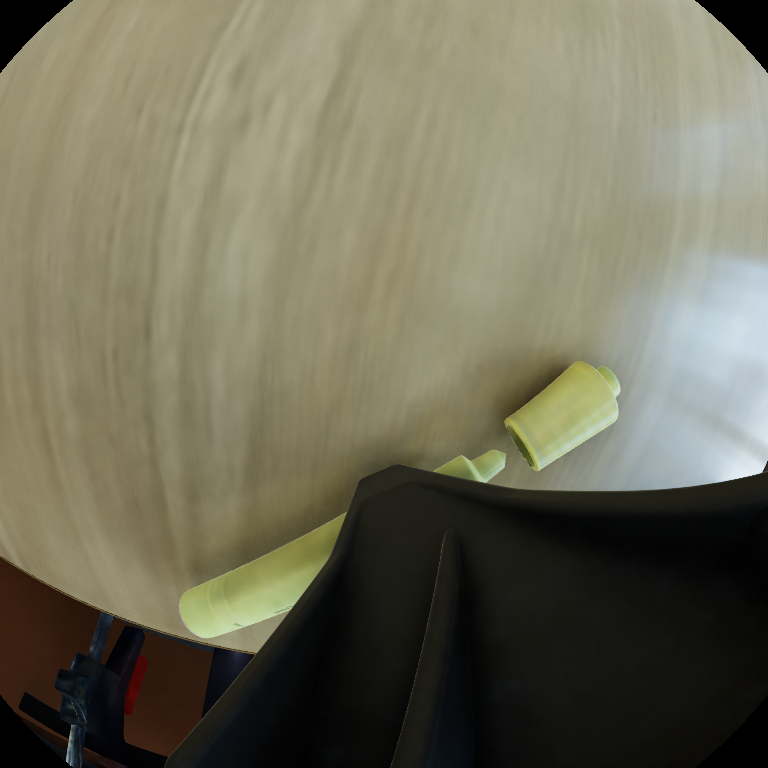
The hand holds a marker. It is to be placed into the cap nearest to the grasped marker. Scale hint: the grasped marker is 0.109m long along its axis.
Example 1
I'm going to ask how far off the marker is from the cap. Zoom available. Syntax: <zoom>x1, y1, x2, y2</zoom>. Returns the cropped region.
<zoom>470, 400, 570, 500</zoom>
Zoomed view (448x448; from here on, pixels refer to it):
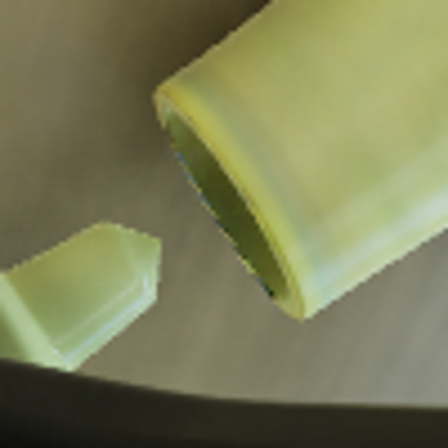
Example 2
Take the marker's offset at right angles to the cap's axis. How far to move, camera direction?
3.6 mm away from the camera.
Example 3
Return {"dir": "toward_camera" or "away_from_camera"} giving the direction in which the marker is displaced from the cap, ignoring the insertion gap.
{"dir": "toward_camera"}
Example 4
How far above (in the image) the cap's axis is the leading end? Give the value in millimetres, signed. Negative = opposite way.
0.5
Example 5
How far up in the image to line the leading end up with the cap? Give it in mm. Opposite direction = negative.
-0.5
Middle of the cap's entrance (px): [227, 206]
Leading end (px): [160, 239]
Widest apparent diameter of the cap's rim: 225 px
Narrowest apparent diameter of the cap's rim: 32 px
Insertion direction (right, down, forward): [0.83, -0.54, -0.10]
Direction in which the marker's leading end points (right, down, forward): [0.83, -0.56, -0.08]
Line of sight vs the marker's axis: 84 degrees
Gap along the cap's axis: 4.5 mm
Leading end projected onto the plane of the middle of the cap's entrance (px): [230, 192]
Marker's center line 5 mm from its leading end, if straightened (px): [81, 291]
